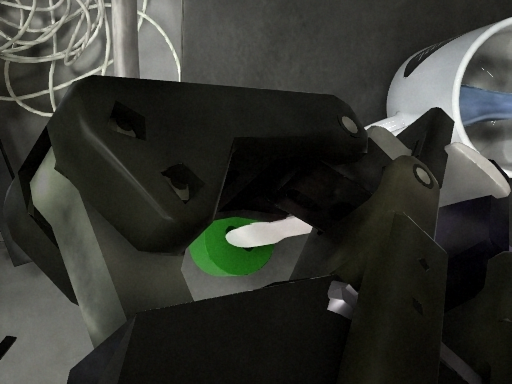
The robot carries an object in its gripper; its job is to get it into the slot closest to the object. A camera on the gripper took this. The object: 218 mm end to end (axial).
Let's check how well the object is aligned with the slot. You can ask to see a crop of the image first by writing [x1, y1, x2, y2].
[180, 190, 280, 290]
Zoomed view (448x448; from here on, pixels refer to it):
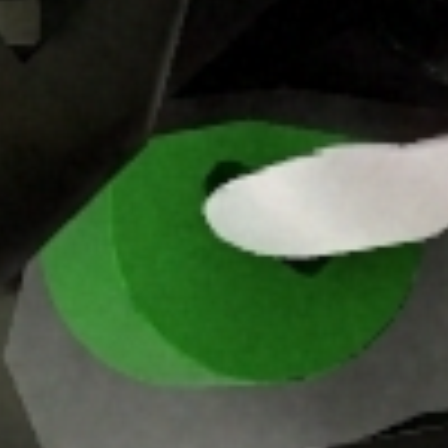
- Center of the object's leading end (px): [223, 230]
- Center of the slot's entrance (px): [270, 215]
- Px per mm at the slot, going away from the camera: 7.1
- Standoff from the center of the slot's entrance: 2.2 mm
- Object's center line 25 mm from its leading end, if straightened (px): [276, 216]
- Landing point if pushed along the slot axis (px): [218, 232]

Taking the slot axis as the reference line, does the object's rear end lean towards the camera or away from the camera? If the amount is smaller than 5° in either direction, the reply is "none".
none

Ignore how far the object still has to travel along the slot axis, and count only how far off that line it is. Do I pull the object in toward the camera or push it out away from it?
Push it out away from the camera, 7.5 mm.

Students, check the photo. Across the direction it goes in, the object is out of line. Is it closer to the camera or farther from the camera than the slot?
Closer
